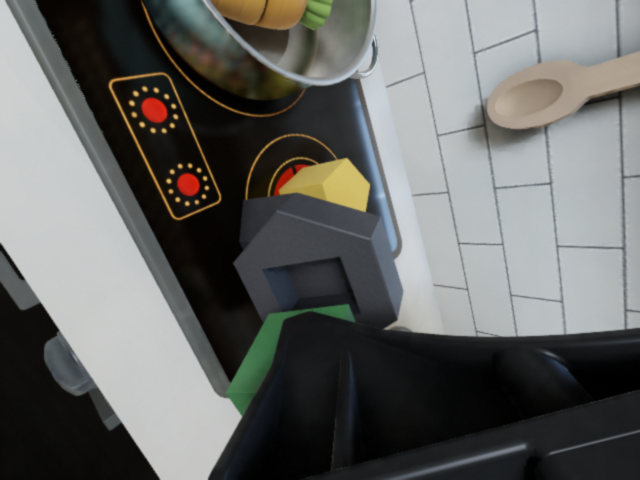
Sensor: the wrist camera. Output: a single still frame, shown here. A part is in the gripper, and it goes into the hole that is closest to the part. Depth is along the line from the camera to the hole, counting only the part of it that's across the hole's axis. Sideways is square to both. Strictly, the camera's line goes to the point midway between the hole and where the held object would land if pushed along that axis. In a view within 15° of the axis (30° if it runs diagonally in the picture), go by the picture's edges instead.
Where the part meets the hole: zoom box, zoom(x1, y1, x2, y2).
zoom(230, 180, 490, 440)
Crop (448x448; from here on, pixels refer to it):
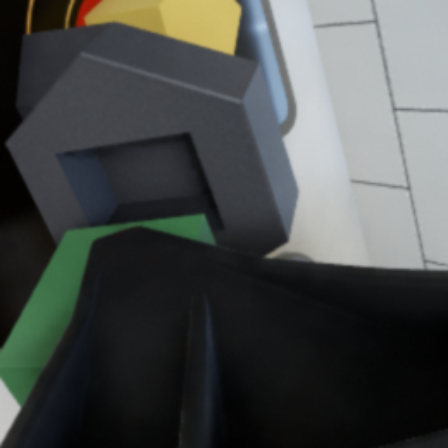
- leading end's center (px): [151, 262]
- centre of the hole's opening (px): [138, 190]
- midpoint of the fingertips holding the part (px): [140, 276]
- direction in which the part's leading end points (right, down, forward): [0.25, -0.50, 0.83]
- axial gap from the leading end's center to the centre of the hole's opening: 1.40 cm
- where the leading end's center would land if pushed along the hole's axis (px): [168, 226]
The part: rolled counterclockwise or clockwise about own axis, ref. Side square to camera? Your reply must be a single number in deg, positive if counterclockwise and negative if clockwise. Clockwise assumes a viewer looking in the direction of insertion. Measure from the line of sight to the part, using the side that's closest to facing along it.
+35
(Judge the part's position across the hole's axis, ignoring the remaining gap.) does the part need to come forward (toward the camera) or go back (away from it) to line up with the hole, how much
forward, 5.7 mm
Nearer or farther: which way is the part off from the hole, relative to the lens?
Farther
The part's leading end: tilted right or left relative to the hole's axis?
left
